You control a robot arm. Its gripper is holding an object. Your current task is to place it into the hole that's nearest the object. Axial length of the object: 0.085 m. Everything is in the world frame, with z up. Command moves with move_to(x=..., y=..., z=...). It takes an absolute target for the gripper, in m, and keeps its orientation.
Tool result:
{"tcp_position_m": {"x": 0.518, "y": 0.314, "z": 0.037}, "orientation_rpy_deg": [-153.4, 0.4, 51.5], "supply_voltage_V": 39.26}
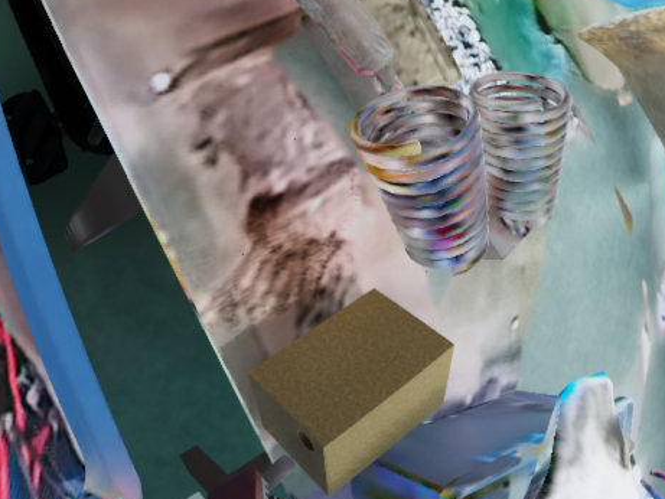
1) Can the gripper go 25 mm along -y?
move_to(x=0.518, y=0.289, z=0.037)

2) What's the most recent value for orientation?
[-153.4, 0.4, 51.5]
